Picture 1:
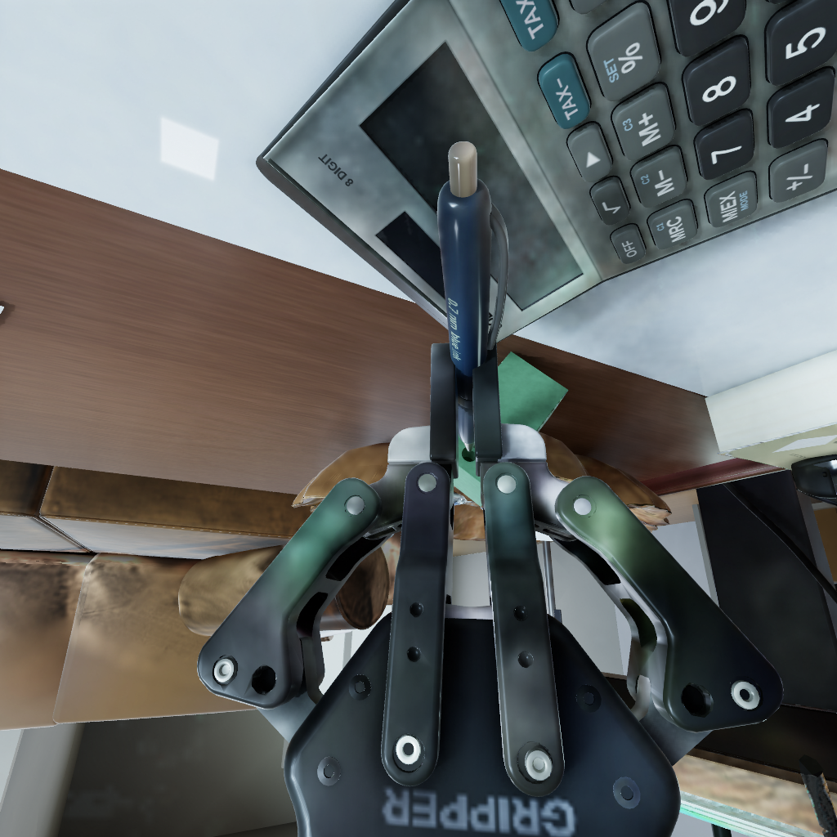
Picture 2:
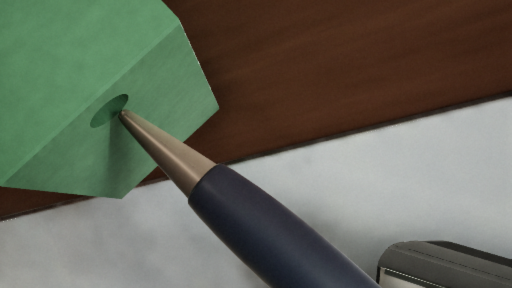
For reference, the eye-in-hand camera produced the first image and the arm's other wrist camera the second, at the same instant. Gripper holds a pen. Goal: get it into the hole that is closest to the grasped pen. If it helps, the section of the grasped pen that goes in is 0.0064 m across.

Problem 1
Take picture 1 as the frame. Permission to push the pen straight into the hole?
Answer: No. Tilt the pen's back end 6° right, pivoting on its leading end. Move the pen 0.0006 m right and 0.0015 m toward the camera. Then push it straight in.
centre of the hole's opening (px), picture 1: (469, 454)
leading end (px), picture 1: (469, 450)
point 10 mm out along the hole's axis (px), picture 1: (472, 447)
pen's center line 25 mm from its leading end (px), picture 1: (469, 428)
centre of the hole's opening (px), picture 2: (109, 111)
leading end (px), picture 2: (120, 112)
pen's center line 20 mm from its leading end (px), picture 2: (219, 198)
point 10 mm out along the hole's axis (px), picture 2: (154, 159)
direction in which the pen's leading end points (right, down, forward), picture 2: [-0.76, -0.64, 0.13]
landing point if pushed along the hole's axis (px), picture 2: (116, 107)
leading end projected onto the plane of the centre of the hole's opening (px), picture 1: (469, 450)
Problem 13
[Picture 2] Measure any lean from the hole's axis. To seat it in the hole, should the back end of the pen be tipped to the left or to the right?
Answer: left
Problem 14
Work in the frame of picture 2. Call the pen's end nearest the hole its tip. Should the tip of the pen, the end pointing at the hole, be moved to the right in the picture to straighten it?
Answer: Yes
